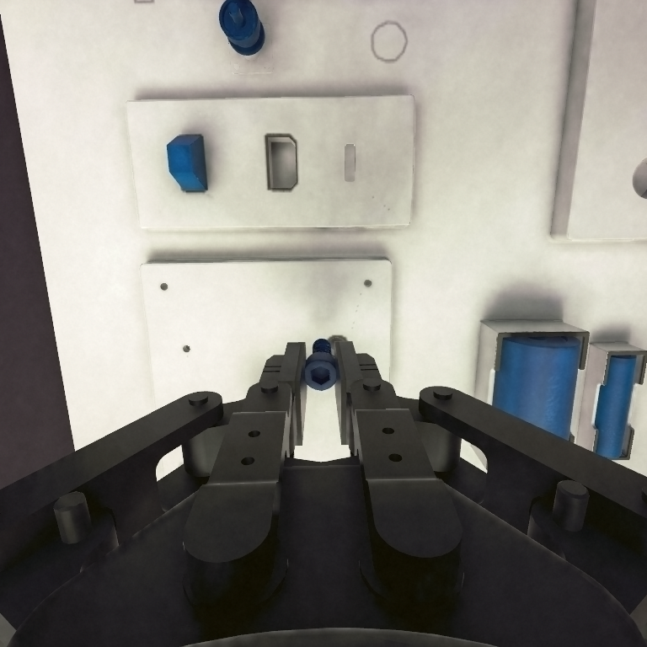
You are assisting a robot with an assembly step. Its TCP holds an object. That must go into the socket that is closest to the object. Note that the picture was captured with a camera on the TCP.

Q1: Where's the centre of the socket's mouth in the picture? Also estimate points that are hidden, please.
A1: (337, 347)
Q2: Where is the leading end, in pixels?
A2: (321, 346)
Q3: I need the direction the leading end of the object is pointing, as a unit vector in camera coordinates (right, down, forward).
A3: [0.01, -0.32, 0.95]
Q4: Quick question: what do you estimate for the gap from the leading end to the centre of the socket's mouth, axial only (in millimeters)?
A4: 11
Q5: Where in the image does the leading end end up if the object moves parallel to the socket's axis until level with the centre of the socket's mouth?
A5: (322, 339)
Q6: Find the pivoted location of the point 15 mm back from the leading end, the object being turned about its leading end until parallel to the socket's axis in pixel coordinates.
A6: (321, 357)
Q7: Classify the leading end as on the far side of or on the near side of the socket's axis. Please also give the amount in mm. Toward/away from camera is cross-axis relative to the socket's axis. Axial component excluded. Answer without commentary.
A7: 4 mm to the near side
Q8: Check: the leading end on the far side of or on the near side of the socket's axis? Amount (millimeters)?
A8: 4 mm to the near side
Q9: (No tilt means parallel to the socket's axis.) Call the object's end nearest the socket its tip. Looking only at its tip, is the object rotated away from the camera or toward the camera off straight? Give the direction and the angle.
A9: Toward the camera, 5°
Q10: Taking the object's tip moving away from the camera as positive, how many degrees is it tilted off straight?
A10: -5°
